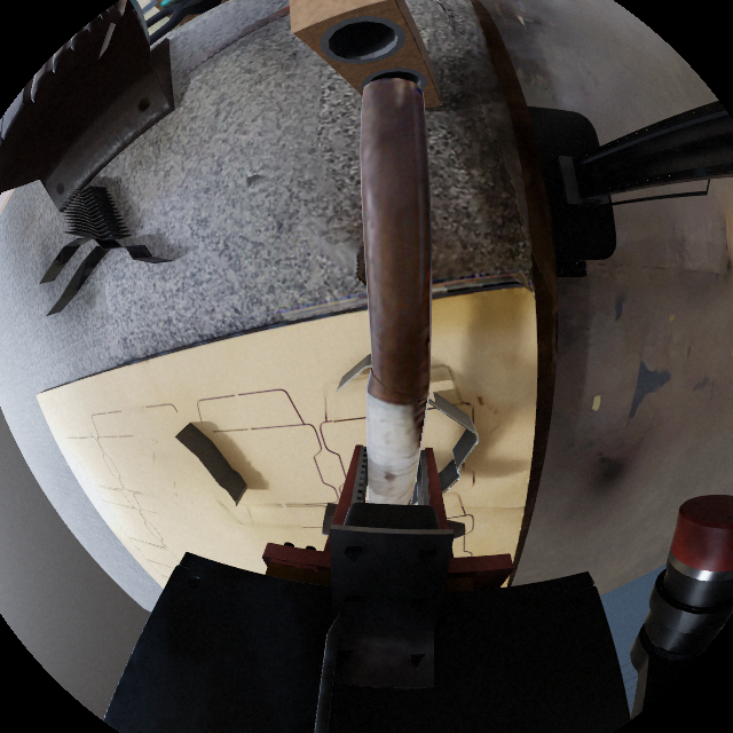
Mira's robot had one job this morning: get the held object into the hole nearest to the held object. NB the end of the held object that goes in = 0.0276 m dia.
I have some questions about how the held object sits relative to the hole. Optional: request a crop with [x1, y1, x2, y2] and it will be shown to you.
[230, 0, 610, 380]
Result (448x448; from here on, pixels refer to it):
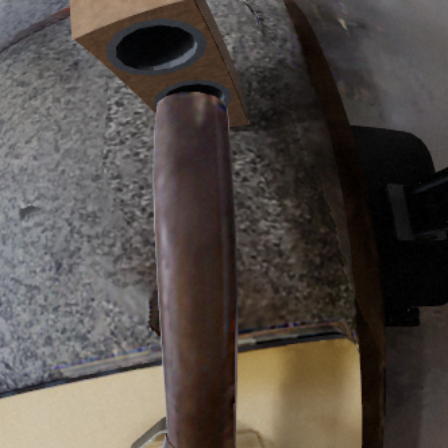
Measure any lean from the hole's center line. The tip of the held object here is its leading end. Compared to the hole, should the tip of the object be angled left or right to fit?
Left.
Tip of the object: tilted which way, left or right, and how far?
6° to the right
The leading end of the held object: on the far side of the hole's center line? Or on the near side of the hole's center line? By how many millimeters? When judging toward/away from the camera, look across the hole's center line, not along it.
far side, 10.1 mm
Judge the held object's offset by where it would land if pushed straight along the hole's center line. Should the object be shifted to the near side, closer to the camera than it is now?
Yes
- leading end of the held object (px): [191, 107]
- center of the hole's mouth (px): [156, 49]
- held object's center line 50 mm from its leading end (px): [194, 228]
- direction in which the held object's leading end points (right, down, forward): [-0.01, -0.94, -0.34]
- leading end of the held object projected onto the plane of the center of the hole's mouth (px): [182, 60]
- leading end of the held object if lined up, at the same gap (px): [165, 97]
